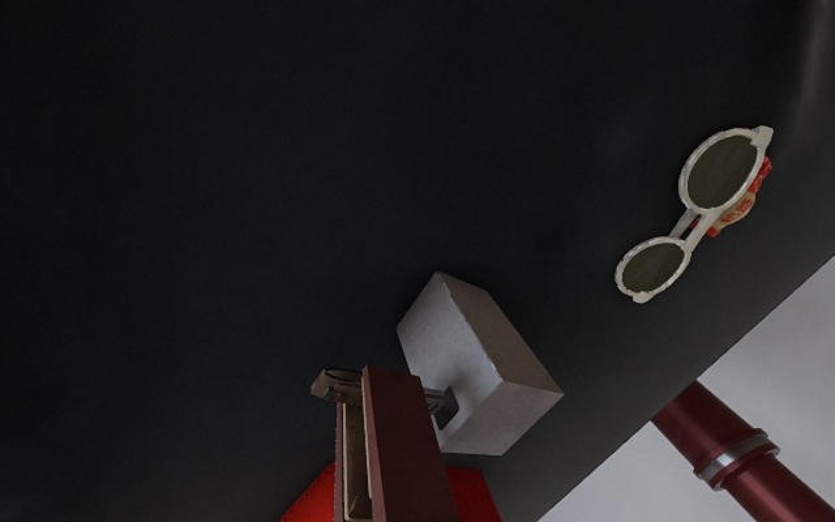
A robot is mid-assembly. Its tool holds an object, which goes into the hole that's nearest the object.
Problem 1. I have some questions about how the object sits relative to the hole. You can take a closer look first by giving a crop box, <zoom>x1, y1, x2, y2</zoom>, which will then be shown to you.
<zoom>380, 340, 520, 480</zoom>
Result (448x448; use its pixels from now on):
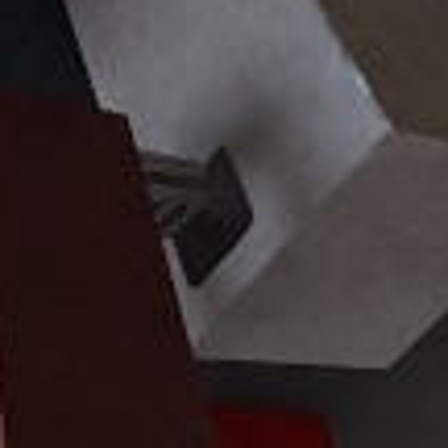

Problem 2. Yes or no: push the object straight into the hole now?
No. Twist the object 6 degrees counterclockwise, as seen from its tail end. Then slide it straight in.

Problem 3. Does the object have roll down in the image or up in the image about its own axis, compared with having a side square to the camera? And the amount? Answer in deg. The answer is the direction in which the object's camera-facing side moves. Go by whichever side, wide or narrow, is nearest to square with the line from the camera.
Up, 36 degrees
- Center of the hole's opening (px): (207, 217)
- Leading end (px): (187, 200)
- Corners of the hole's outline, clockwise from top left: (223, 141), (257, 221), (191, 295), (162, 213)
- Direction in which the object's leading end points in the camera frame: [0.80, 0.33, 0.50]
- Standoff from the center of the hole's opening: 2.5 mm
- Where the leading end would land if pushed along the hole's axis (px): (201, 202)
